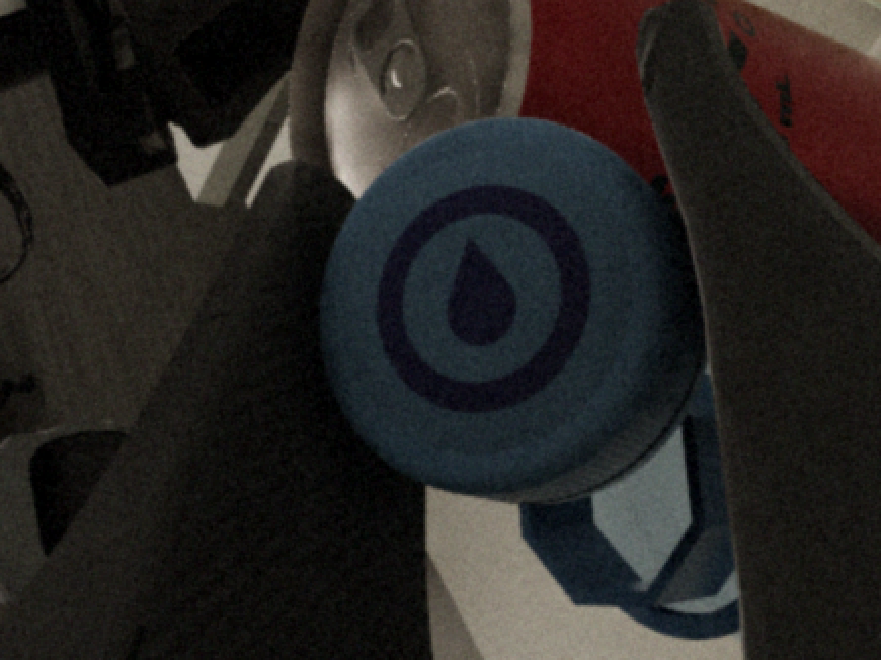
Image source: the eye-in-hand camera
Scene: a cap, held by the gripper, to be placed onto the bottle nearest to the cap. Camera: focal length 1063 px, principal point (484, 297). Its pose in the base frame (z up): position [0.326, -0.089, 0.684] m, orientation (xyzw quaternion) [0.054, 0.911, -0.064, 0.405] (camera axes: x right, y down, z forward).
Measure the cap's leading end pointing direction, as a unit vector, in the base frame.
[0.43, 0.07, -0.90]
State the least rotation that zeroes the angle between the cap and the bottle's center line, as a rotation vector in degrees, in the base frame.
[-4, 25, 0]
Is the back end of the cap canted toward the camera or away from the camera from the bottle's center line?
toward
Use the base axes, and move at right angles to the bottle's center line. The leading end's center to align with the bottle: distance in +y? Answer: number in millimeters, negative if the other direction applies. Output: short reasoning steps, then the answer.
Move down in the image ≈ 14.4 mm, along [0.08, 1.00, 0.00]
Move away from the camera ≈ 3.4 mm, along [1.00, -0.08, 0.00]
y: 14.4 × 1.0 + 3.4 × -0.08 = 14.1 mm
So: 14.1
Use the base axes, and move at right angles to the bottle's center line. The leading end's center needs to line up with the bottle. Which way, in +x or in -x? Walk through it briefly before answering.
Move down in the image ≈ 14.4 mm, along [0.08, 1.00, 0.00]
Move away from the camera ≈ 3.4 mm, along [1.00, -0.08, 0.00]
x: 14.4 × 0.08 + 3.4 × 1.0 = 4.6 mm
So: +x
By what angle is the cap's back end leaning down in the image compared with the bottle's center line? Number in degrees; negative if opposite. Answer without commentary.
-6
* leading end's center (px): (537, 326)
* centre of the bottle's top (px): (600, 481)
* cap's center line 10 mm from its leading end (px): (495, 304)
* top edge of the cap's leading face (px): (543, 158)
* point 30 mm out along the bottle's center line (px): (345, 497)
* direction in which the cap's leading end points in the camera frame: [0.39, 0.20, 0.90]
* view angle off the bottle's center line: 42 degrees
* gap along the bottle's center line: 12.0 mm
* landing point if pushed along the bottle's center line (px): (625, 332)
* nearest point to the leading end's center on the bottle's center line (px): (511, 486)
